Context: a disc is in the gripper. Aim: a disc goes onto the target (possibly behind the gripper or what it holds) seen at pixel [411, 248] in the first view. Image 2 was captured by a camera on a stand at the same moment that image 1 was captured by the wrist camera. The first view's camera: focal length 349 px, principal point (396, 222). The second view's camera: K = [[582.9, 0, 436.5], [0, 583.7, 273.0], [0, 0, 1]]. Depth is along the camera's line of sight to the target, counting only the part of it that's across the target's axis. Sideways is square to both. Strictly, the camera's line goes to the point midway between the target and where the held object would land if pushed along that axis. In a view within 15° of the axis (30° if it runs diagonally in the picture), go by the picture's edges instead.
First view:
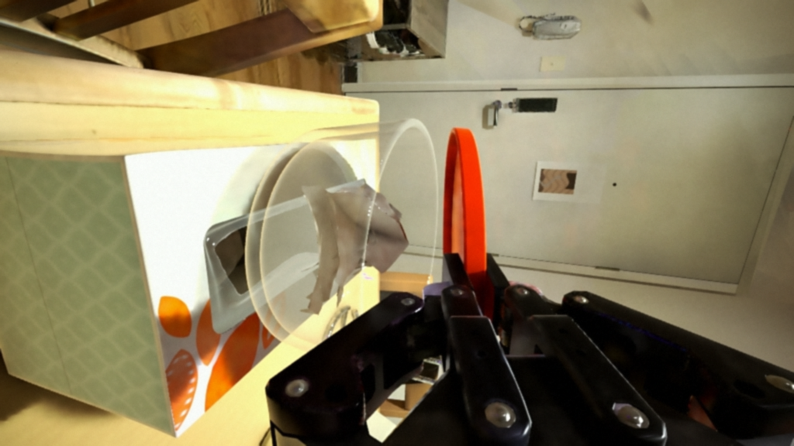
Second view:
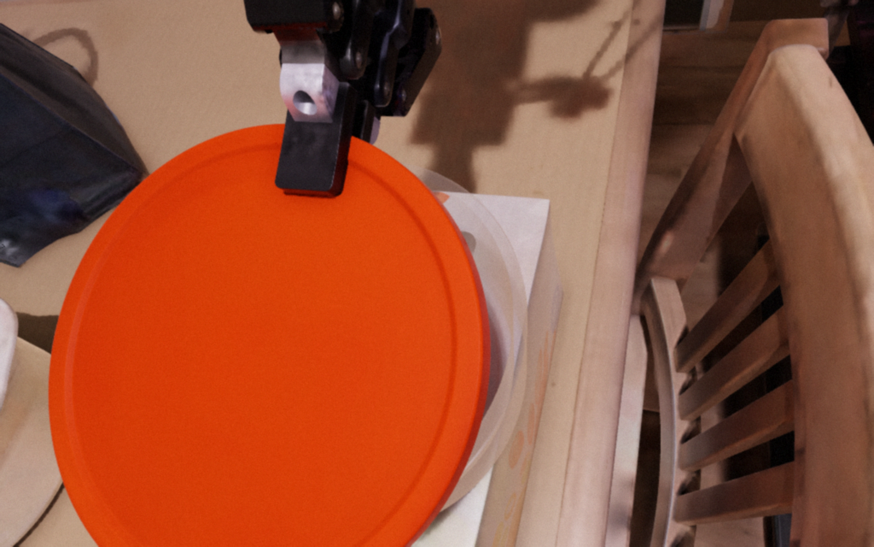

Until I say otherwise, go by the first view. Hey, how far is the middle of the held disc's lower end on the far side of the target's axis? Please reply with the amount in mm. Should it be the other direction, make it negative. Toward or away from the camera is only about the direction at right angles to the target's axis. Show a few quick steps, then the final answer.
The first view: leading end at (449, 254), target at (411, 248)
The second view: leading end at (258, 351), target at (324, 321)
Let g be the gap along the axis, d the offset away from the first view's camera, and s the offset downward in the first view
s ≈ 0.5 mm
In the first view it looks 25.1 mm out along the axis: 0.97 g + 0.25 d = 25.1
In the second view it looks 22.1 mm across the axis (down is positive): 0.99 d + 0.13 s = 22.1
Solving: g = 20.1 mm, d = 22.3 mm
Answer: 22.3
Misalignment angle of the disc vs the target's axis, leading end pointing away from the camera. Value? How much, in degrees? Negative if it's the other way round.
-13
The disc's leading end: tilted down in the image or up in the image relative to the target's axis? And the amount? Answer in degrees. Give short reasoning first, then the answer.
Leading end at (449, 254)
10 mm back along its center line: (465, 254)
If it were straight, that would be at (465, 256)
The difference has a component of 1.9 px up in the image
At about 1.56 px/mm, that's 1.9 / 1.56 = 1.2 mm
Its back end leans asin(1.2 / 10) = 7° that way, so its leading end points down in the image
Answer: Down, 7°
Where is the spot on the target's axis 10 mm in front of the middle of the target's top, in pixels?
(427, 250)
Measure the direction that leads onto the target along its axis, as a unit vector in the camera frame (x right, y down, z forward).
[-0.95, -0.10, 0.30]
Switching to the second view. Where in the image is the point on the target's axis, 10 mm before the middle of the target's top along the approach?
(313, 311)
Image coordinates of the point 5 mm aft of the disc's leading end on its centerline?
(250, 350)
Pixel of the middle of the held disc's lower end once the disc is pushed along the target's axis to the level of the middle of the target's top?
(286, 370)
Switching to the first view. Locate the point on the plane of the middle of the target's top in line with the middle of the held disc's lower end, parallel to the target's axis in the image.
(419, 250)
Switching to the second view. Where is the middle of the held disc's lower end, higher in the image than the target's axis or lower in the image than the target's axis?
Lower
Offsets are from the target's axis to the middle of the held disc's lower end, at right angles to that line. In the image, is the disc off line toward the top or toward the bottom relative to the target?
Toward the bottom
